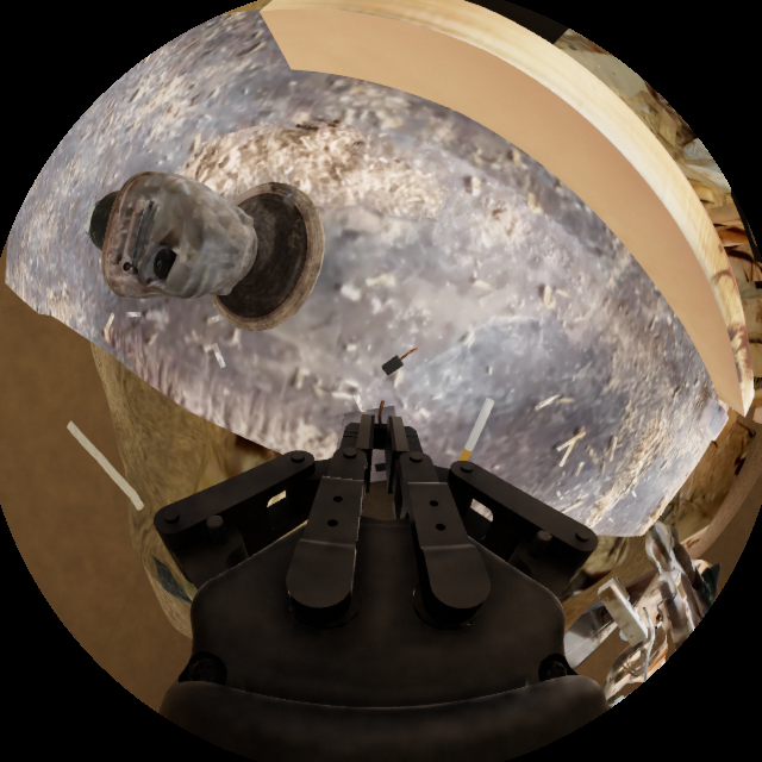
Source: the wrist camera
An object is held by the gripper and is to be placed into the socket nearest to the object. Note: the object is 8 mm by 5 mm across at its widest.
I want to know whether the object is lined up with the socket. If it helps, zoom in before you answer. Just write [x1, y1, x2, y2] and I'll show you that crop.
[310, 360, 430, 480]
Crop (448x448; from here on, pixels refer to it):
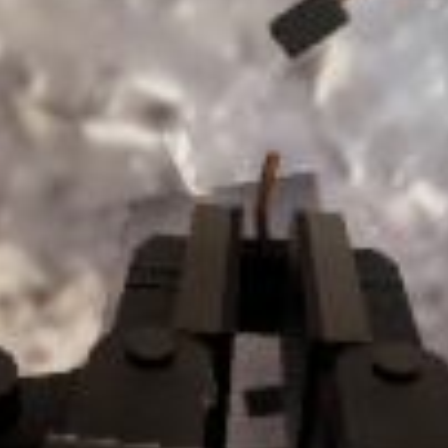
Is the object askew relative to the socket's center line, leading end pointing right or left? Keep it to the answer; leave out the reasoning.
left
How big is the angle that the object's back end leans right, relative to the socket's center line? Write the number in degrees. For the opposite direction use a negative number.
15
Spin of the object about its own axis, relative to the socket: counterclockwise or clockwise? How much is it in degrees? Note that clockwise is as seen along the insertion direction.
Can't tell exactly from this view: probably between 8 deg clockwise and 24 deg counterclockwise. I'd look again from closer, or from another side.
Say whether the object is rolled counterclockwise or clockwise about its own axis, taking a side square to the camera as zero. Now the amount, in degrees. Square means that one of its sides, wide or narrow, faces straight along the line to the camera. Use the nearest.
Unclear from this view: somewhere between 6 deg clockwise and 25 deg counterclockwise. A closer look or another angle would help.
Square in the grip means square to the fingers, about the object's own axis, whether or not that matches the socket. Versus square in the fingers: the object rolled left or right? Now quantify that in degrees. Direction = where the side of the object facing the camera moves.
Can't tell exactly from this view: probably between 21 deg left and 11 deg right. I'd look again from closer, or from another side.
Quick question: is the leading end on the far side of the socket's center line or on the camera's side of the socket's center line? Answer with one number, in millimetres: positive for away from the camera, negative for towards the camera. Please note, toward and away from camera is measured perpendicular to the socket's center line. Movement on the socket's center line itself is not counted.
3.0
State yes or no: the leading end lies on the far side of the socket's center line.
yes
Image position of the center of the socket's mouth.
(272, 400)
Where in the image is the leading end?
(257, 325)
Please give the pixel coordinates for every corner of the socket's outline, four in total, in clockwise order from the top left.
(241, 390), (304, 381), (305, 410), (239, 419)
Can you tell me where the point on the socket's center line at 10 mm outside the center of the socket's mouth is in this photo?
(259, 348)
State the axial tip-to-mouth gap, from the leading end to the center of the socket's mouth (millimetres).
12.1 mm
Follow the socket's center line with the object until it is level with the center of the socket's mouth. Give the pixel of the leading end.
(272, 387)
